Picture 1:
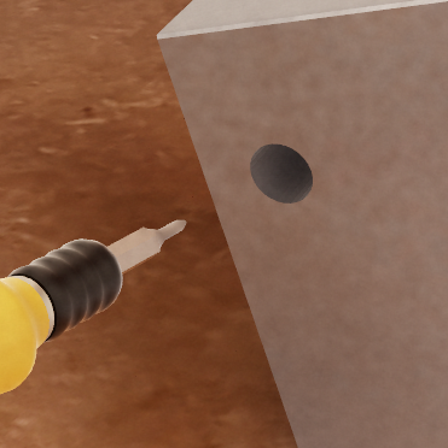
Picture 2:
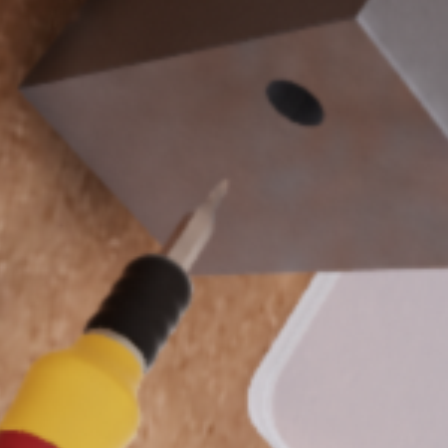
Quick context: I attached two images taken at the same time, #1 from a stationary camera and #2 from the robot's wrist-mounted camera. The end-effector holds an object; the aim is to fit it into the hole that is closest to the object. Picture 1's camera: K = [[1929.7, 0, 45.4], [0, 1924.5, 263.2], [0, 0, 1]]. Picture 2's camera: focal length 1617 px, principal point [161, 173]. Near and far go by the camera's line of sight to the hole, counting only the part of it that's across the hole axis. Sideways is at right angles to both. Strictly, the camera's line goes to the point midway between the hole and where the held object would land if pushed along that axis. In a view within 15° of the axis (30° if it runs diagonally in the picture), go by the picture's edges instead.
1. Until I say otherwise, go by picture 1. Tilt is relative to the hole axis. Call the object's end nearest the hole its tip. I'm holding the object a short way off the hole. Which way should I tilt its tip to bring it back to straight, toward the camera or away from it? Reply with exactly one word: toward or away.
toward

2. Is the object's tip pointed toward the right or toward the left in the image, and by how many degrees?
Toward the right, 13°

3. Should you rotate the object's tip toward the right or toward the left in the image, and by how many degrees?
Toward the left, 13°
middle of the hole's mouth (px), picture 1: [281, 173]
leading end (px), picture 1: [184, 222]
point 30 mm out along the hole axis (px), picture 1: [191, 280]
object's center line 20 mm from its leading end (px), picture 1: [98, 269]
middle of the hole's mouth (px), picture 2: [294, 103]
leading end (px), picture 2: [226, 181]
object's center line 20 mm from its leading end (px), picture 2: [164, 275]
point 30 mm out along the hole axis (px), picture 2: [194, 252]
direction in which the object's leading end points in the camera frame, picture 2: [0.44, -0.63, 0.64]
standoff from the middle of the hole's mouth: 20.7 mm
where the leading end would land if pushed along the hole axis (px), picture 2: [295, 79]
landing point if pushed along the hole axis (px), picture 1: [246, 152]

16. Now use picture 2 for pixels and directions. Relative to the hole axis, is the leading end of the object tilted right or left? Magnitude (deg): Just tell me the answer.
1° left

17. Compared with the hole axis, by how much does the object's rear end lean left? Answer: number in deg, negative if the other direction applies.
-1
